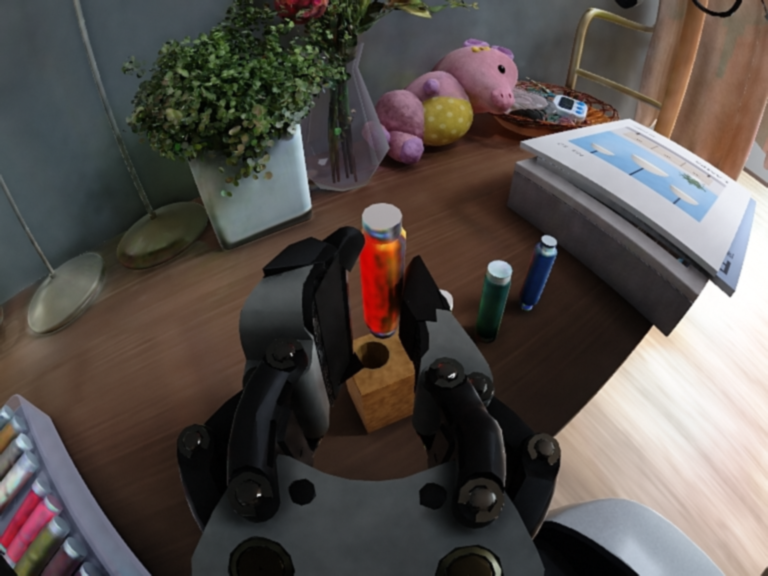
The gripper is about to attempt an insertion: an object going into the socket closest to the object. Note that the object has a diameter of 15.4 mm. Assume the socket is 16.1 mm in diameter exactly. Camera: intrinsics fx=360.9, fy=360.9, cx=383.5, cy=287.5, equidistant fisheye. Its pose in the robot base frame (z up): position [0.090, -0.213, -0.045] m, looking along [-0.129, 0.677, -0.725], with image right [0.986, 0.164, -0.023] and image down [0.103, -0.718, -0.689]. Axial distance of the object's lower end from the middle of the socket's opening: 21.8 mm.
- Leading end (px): (382, 327)
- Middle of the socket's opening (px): (372, 354)
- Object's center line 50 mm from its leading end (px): (382, 245)
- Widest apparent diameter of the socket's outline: 33 px
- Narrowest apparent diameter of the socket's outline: 27 px
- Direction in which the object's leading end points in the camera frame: [0.00, 0.62, 0.79]
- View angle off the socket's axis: 33°
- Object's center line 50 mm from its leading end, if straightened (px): (379, 236)
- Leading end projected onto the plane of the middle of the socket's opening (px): (384, 354)

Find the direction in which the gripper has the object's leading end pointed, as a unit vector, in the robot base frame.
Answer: [-0.04, 0.09, -1.00]

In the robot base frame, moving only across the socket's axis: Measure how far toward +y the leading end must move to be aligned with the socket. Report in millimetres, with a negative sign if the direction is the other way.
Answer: -1.2

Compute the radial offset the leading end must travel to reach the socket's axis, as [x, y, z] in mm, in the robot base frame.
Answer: [-5.3, -1.2, 0.0]

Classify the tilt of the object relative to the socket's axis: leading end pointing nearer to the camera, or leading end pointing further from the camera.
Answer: Further

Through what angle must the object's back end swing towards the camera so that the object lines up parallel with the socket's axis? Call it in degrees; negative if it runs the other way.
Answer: -6

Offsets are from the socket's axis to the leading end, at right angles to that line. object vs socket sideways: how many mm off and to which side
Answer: 5.5 mm, right

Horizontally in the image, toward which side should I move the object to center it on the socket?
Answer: The left.
